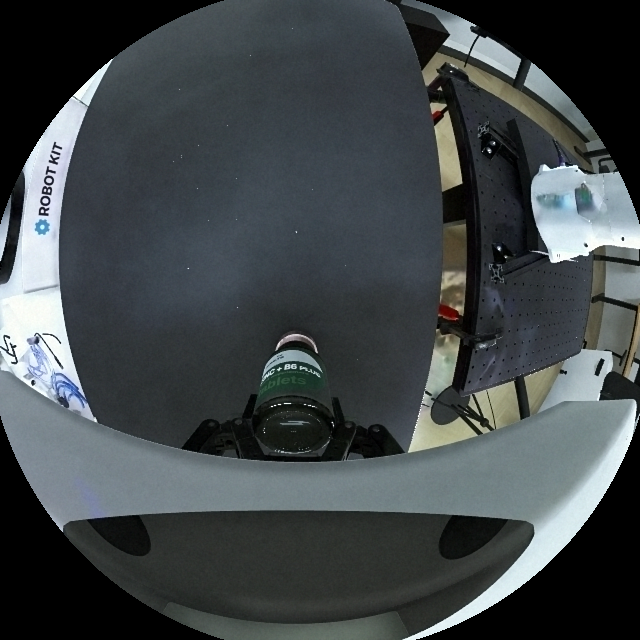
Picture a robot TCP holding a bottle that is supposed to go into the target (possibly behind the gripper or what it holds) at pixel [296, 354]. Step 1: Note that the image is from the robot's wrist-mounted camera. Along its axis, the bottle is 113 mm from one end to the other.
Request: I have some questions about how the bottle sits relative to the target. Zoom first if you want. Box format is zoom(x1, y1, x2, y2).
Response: zoom(210, 280, 380, 450)
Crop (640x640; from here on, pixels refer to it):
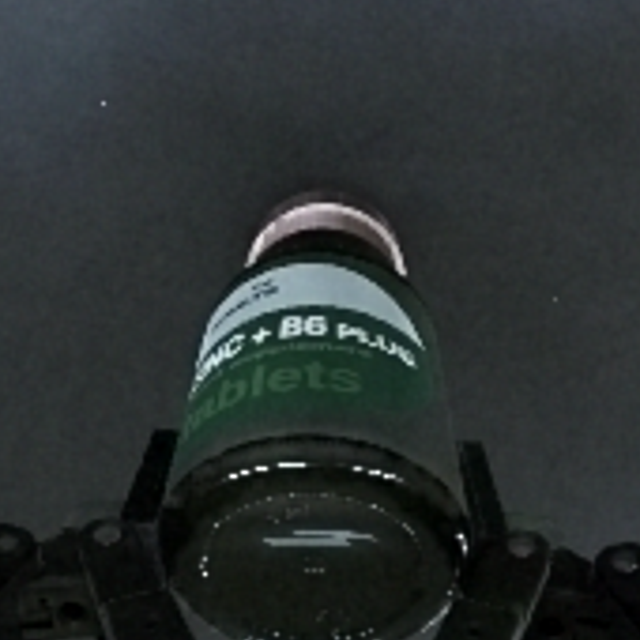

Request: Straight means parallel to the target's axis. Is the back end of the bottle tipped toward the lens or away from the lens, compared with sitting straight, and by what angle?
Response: Away from the lens, 6°

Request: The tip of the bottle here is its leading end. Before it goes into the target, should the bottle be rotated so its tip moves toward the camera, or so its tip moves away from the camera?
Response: It should be rotated so its tip moves away from the camera.

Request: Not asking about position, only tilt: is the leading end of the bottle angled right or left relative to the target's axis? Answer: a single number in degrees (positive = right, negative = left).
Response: 1
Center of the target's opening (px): (325, 279)
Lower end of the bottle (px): (323, 297)
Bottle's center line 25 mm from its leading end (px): (321, 341)
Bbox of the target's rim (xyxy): [253, 211, 396, 343]
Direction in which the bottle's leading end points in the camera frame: [-0.07, -0.34, 0.94]

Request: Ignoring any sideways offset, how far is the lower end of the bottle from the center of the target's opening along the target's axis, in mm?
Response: Can't tell exactly from this far: about 17 to 47 mm. A closer look would help.
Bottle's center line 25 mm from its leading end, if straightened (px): (322, 333)
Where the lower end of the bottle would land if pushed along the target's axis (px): (323, 268)
